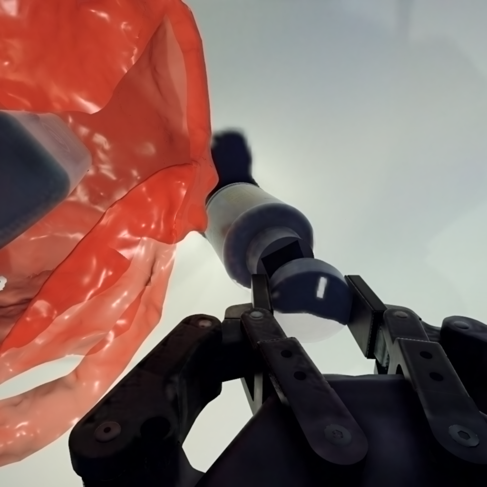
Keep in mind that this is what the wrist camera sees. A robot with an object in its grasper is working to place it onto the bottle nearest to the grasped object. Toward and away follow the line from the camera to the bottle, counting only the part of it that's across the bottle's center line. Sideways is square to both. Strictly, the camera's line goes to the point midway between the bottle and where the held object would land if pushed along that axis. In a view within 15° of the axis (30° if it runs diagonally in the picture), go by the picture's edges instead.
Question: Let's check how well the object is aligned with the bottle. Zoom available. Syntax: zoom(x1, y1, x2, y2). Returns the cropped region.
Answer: zoom(230, 200, 360, 330)
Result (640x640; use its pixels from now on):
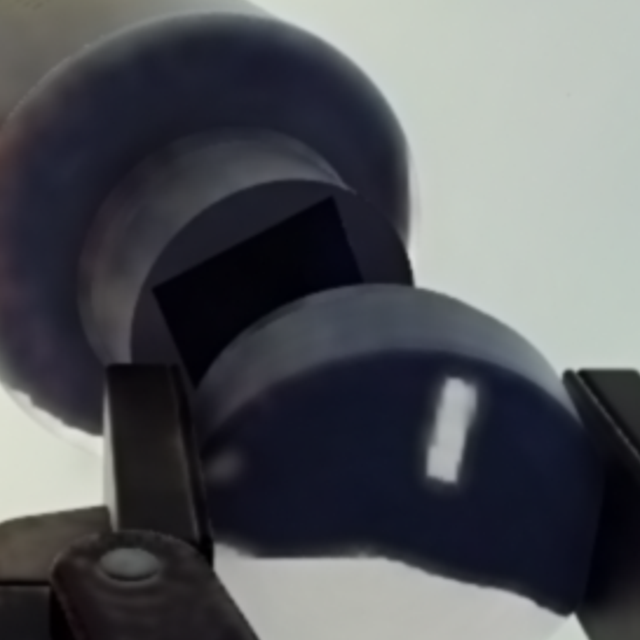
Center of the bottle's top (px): (275, 324)
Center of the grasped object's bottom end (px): (365, 444)
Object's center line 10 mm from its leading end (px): (381, 503)
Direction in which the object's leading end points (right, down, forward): [0.01, -0.44, 0.90]
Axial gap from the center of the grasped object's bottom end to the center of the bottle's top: 12.4 mm
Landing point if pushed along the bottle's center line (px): (314, 391)
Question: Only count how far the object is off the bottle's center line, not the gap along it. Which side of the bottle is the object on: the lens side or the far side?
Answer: the far side
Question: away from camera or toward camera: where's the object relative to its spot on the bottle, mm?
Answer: away from camera, 9.3 mm
